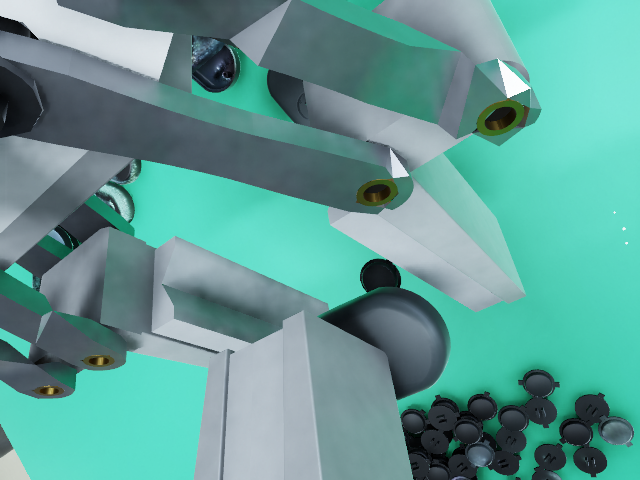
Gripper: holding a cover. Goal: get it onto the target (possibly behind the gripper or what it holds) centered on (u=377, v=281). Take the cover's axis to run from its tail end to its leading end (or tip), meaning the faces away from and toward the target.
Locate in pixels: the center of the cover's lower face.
(345, 359)
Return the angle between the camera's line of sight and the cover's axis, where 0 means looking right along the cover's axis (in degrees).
36 deg
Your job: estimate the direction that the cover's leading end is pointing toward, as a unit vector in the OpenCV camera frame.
[0.42, -0.27, 0.87]
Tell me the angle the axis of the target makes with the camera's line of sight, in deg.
27 deg
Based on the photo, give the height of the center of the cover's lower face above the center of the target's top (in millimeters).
39.9 mm
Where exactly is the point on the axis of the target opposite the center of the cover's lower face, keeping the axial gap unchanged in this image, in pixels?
(320, 348)
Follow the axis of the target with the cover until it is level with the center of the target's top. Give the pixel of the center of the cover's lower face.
(398, 288)
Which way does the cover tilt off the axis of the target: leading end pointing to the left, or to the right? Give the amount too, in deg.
right, 2 deg
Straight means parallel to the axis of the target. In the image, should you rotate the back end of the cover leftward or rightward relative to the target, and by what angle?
Rightward, 2°
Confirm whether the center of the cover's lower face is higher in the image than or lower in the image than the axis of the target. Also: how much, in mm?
lower, 1.2 mm
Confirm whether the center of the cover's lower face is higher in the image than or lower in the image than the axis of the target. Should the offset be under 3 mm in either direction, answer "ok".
ok
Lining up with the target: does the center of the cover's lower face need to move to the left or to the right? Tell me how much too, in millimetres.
left, 5.6 mm
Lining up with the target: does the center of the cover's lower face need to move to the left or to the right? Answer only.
left
